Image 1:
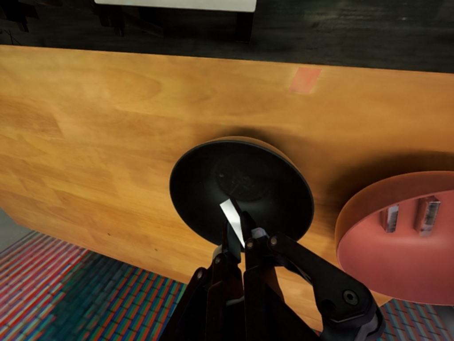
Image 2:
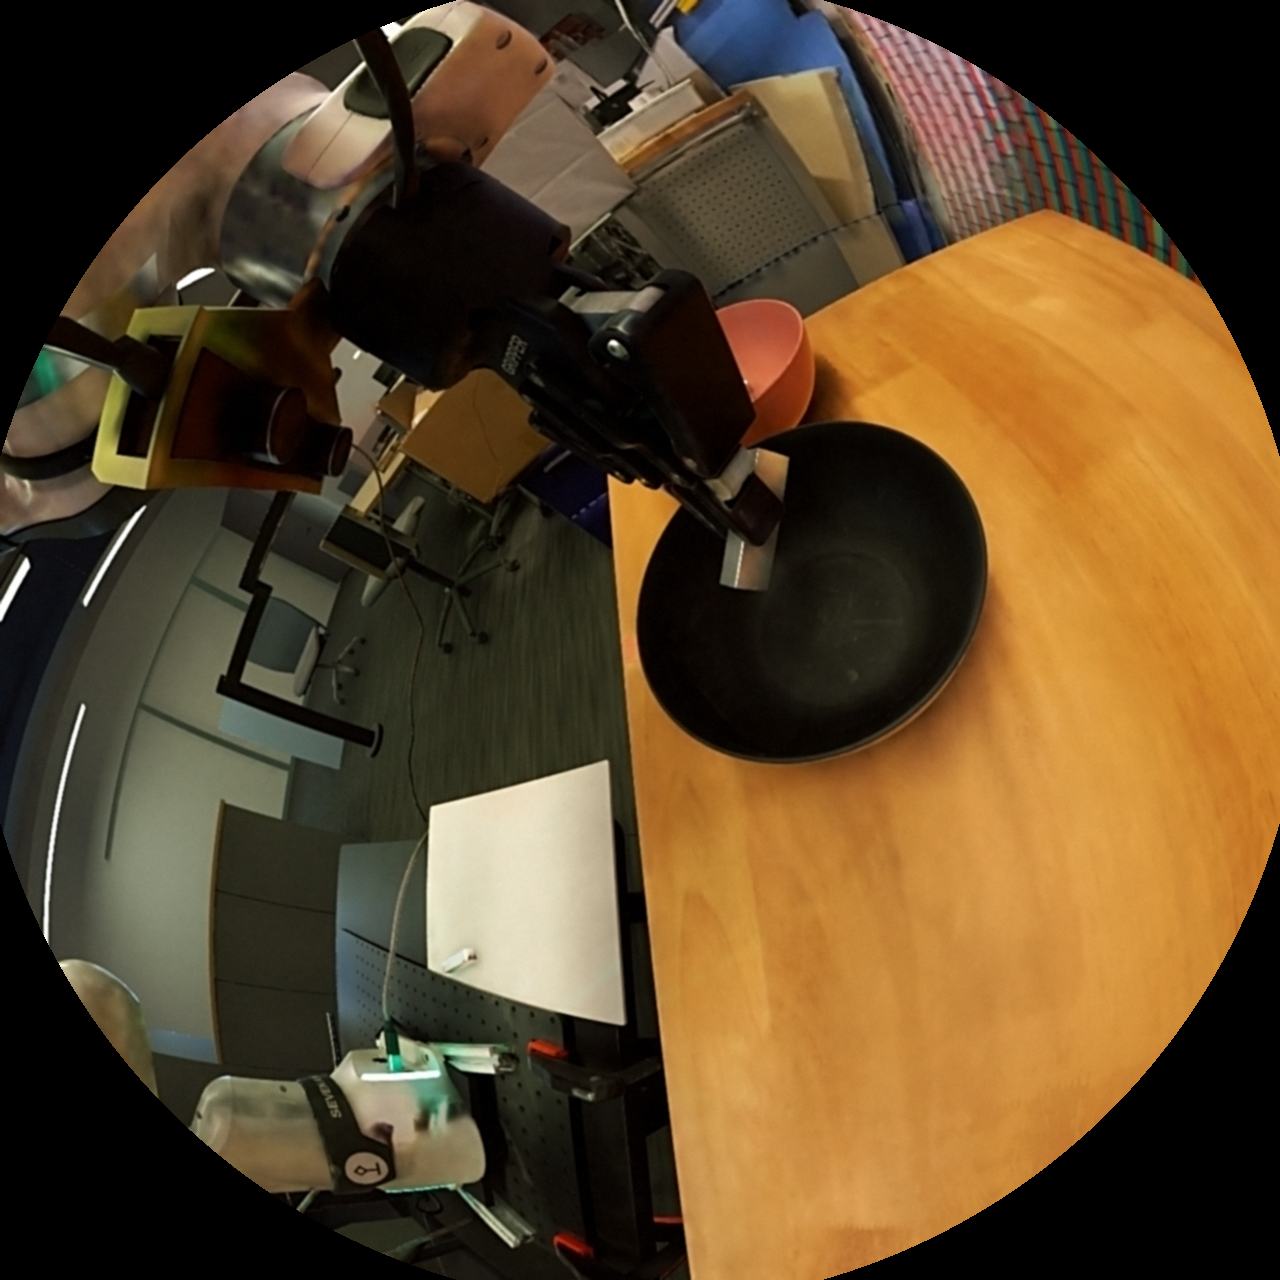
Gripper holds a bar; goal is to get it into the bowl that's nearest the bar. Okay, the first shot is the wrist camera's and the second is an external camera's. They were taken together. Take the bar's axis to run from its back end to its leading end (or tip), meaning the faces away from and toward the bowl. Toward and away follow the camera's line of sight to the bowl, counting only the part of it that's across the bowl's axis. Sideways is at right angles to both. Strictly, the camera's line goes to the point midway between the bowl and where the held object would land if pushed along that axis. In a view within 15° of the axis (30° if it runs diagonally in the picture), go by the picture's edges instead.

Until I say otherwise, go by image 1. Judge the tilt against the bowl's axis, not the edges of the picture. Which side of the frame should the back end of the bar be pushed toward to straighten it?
Right

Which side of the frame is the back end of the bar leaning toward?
Left

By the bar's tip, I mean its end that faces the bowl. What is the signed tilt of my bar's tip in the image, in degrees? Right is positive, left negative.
6°

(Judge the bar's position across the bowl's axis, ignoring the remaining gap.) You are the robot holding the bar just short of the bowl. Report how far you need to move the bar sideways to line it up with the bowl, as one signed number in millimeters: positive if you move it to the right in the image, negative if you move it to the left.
-12 mm

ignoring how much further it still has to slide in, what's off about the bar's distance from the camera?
it's too far

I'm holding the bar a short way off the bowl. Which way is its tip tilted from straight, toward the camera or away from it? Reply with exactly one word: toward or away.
away

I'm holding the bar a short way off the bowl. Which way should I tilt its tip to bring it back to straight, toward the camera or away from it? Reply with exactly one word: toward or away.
toward

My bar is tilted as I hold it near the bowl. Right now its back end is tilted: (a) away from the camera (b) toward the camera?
b
